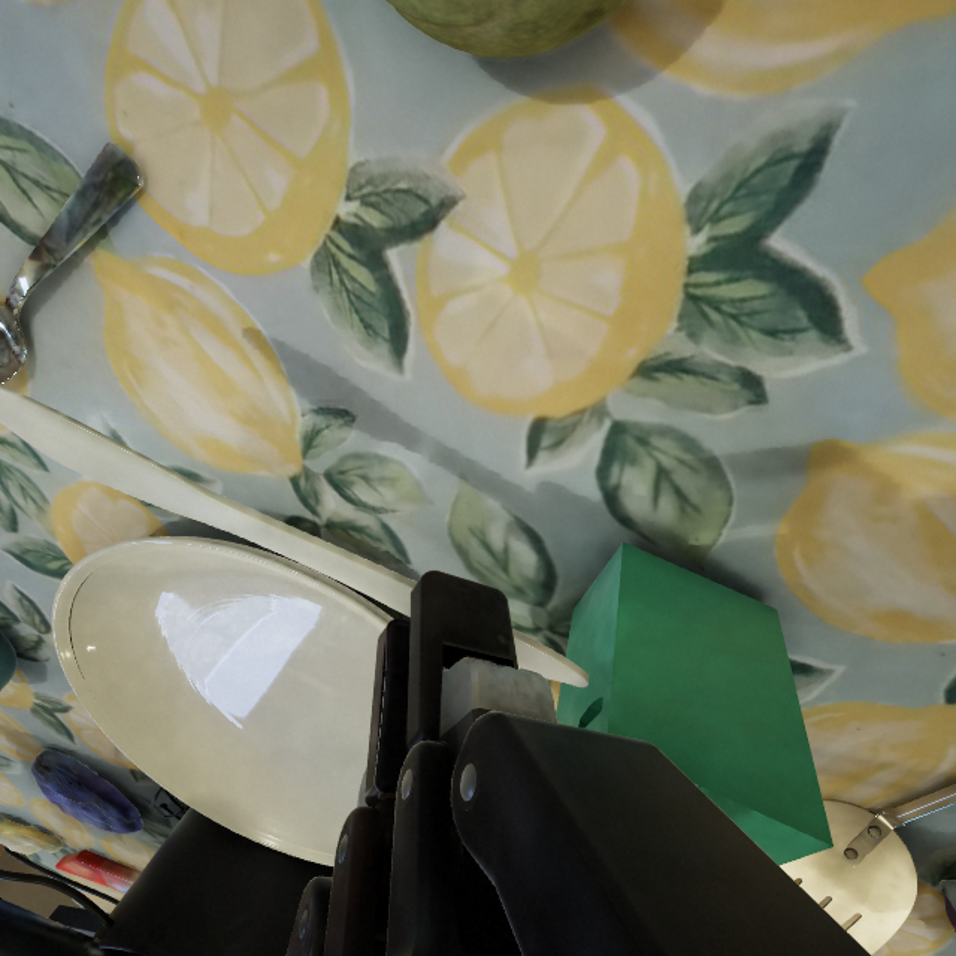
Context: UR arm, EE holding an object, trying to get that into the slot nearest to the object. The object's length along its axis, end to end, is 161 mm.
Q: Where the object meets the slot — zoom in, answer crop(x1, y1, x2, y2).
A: crop(510, 590, 700, 780)
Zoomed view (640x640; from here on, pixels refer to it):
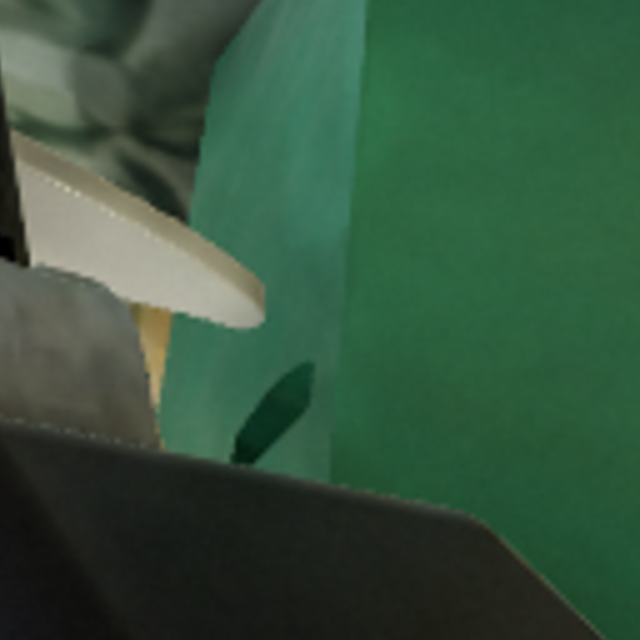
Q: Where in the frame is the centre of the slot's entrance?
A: [271, 416]
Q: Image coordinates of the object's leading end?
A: [258, 309]
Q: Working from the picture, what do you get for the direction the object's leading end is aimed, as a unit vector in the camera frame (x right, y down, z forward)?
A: [0.87, 0.46, 0.15]
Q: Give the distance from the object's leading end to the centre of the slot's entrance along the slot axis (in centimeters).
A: 0.53
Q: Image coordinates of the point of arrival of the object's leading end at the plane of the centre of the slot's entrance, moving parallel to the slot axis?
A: [323, 338]
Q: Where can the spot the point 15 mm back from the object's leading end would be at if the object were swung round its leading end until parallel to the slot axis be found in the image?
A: [75, 226]
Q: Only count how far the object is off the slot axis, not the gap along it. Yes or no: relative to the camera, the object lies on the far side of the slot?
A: No
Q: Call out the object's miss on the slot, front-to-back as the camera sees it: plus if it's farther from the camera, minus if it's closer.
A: -5.8 mm
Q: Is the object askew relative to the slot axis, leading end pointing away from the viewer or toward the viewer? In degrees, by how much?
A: 11° away
